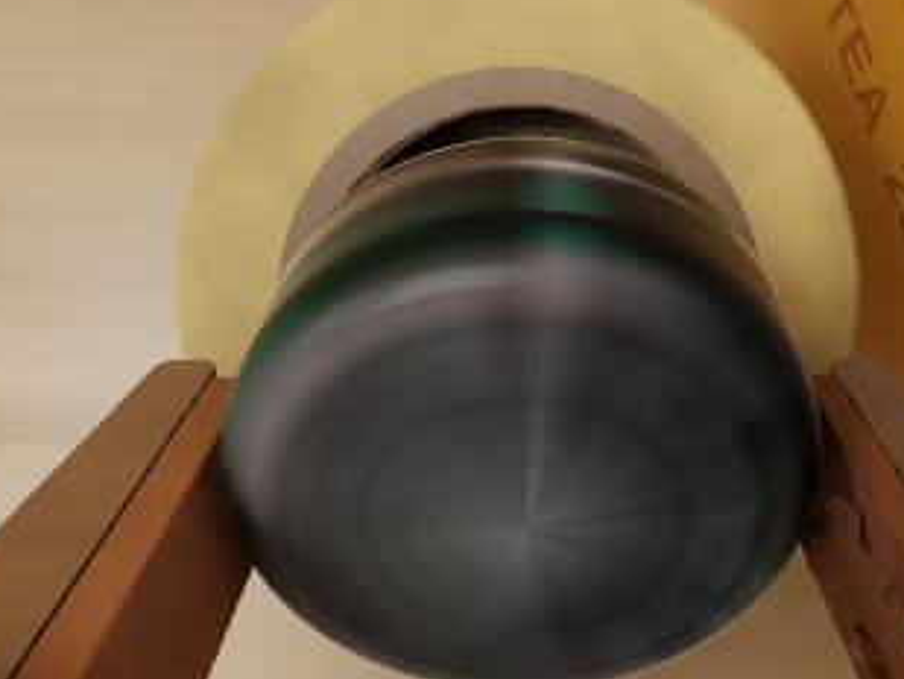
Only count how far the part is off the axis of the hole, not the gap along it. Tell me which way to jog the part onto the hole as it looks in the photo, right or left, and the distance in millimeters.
Left, 1 millimeter
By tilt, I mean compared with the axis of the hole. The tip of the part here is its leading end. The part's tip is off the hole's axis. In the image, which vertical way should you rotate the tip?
Down
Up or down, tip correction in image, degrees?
Down 19.7°
